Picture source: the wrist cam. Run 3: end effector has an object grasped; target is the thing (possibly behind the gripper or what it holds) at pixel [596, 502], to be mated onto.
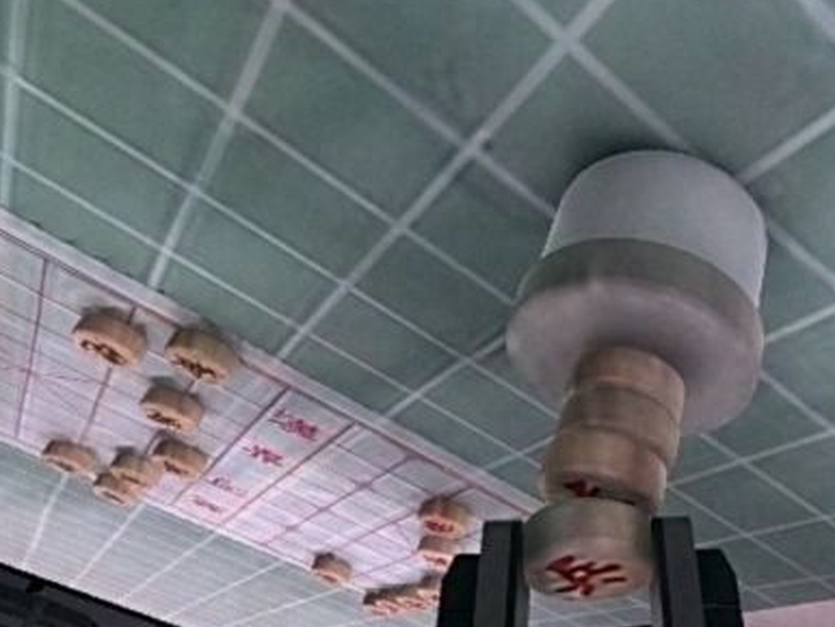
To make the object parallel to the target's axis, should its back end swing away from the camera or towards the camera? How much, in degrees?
away, 7 deg

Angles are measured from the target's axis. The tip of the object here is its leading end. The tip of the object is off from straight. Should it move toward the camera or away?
toward

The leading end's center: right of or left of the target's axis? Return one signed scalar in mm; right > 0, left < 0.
0

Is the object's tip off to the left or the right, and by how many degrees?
The left, 14°

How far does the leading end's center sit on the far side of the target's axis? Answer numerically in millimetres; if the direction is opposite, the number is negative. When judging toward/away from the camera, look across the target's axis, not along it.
-2
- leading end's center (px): (587, 528)
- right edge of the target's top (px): (657, 518)
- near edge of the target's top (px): (603, 475)
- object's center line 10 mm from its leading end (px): (588, 577)
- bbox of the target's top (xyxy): [536, 470, 658, 531]
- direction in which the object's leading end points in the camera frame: [-0.01, -0.80, 0.60]
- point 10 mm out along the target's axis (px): (584, 549)
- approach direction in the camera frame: [0.23, -0.83, 0.51]
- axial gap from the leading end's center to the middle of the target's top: 7 mm
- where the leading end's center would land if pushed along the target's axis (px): (595, 497)
